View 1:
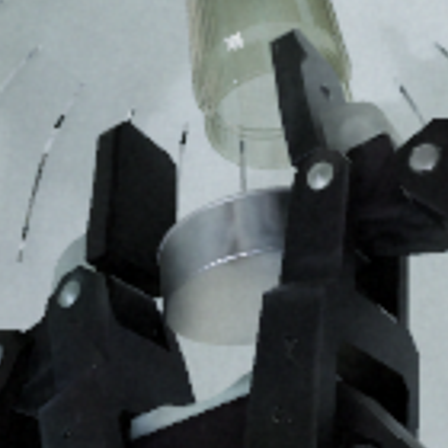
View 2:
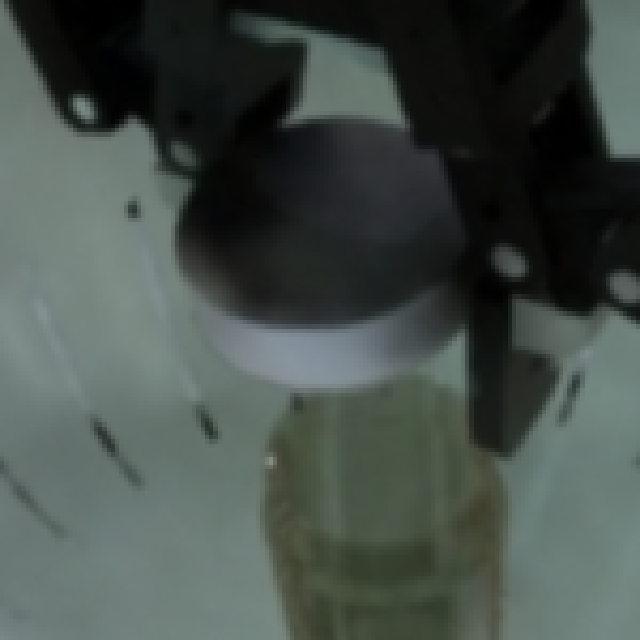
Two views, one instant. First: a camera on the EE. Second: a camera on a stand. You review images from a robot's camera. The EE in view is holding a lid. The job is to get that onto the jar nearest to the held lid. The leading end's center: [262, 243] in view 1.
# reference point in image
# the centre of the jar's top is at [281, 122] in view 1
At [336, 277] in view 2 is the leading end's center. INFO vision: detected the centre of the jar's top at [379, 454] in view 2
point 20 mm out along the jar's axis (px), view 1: [293, 184]
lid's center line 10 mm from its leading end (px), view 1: [269, 285]
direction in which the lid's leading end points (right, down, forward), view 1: [-0.20, -0.72, 0.66]
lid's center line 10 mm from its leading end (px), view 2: [326, 230]
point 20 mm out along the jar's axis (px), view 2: [372, 375]
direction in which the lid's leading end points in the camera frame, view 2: [0.10, 0.74, 0.67]
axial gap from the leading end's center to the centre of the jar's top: 33.9 mm
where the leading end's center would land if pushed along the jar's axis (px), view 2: [352, 419]
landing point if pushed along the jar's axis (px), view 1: [246, 127]
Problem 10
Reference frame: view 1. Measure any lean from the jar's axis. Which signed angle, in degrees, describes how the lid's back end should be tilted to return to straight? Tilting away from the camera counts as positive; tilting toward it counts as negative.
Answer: -4°
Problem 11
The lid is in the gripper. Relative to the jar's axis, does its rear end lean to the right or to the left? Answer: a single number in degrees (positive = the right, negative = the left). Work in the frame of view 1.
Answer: +1
